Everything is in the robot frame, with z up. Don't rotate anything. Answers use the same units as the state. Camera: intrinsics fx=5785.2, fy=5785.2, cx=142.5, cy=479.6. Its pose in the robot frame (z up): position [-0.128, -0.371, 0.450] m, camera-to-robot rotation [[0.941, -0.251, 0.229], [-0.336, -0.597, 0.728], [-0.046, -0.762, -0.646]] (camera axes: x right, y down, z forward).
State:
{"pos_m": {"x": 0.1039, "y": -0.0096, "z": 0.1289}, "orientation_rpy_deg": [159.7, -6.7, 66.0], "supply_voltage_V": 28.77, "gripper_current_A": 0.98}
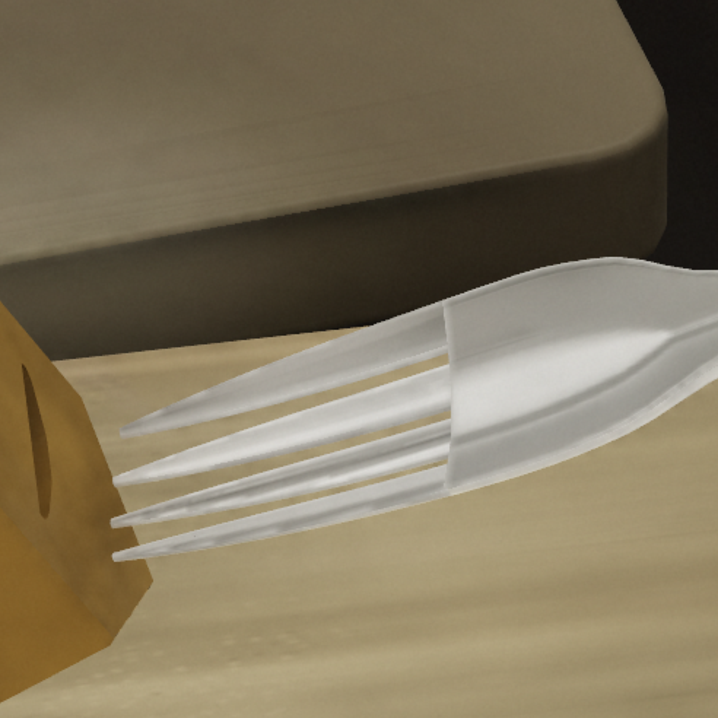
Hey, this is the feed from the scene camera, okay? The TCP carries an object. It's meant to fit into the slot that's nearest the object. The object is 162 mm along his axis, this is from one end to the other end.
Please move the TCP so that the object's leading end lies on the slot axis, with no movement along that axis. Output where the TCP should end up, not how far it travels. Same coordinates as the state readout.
{"x": 0.1032, "y": -0.0029, "z": 0.1332}
